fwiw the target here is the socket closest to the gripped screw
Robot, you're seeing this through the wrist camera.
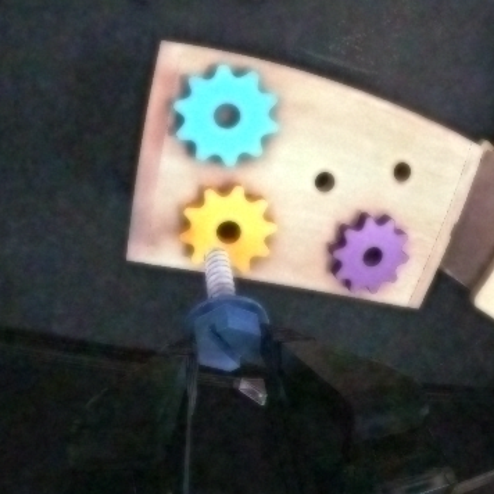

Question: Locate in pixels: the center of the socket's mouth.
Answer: (228, 232)

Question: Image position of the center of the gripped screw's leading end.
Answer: (215, 255)

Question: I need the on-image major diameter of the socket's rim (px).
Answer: 25

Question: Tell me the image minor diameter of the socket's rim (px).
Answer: 23

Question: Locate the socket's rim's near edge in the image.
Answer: (226, 221)

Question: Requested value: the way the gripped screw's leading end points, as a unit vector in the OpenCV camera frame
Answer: [-0.10, -0.72, 0.69]

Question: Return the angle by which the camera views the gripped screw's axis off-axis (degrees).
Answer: 37

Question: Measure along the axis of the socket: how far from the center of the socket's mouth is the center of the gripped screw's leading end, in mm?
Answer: 24.2 mm

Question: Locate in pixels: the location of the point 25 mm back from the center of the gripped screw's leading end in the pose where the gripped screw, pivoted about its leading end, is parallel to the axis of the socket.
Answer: (218, 278)

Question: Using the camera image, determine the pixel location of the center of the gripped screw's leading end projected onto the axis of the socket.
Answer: (232, 249)

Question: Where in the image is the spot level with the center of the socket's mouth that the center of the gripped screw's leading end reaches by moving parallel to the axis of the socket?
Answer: (212, 237)

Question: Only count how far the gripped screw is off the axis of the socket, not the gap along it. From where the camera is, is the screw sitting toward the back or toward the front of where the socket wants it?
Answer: back

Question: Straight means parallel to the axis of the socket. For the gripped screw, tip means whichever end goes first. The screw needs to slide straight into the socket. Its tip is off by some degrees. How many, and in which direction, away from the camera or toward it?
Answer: 14 degrees, toward the camera.

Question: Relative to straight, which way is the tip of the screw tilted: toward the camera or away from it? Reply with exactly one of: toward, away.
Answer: toward
